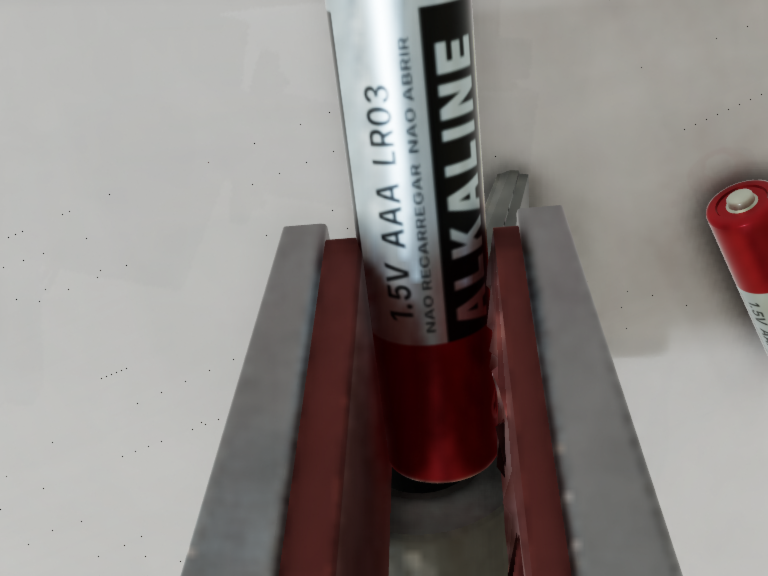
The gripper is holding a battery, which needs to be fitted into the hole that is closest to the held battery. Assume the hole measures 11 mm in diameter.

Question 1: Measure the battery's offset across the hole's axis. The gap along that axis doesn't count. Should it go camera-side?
No.
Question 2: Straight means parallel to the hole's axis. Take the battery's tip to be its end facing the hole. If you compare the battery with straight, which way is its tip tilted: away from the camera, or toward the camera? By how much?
Toward the camera, 10.4 degrees
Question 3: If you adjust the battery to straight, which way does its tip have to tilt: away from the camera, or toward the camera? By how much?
Away from the camera, 10.4 degrees
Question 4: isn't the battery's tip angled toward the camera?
yes
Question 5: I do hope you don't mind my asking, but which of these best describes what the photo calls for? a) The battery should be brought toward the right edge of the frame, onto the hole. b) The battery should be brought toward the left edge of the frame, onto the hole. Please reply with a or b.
b
